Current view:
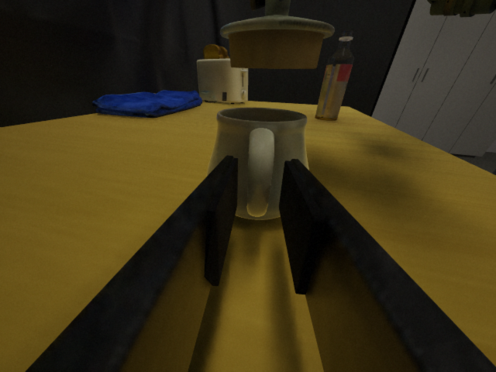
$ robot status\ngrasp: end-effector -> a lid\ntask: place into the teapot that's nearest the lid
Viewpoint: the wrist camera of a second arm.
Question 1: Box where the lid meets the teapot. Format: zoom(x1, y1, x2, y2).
zoom(200, 10, 410, 220)
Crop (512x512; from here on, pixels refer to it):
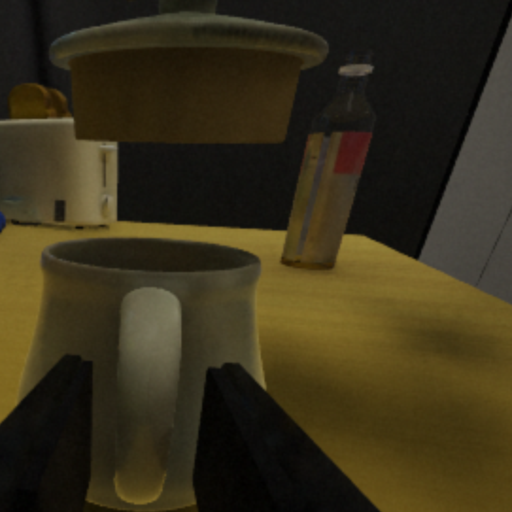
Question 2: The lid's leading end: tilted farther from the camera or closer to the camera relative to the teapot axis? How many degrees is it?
farther, 4 degrees
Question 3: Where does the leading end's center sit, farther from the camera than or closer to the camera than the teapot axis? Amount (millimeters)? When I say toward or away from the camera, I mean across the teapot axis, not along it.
Can't tell exactly from this view: probably between 7 mm closer and 8 mm farther. I'd look again from closer, or from another side.
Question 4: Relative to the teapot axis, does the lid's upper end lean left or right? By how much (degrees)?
left, 1 degree
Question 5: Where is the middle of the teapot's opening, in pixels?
(150, 251)
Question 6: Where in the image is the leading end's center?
(177, 140)
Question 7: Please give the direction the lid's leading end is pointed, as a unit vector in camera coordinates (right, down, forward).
[-0.01, 0.81, 0.58]
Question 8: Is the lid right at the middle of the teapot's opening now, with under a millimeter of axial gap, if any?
no
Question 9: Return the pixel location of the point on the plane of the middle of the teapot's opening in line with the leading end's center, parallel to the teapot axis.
(167, 251)
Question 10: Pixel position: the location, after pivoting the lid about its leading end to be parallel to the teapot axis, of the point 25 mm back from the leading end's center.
(189, 6)
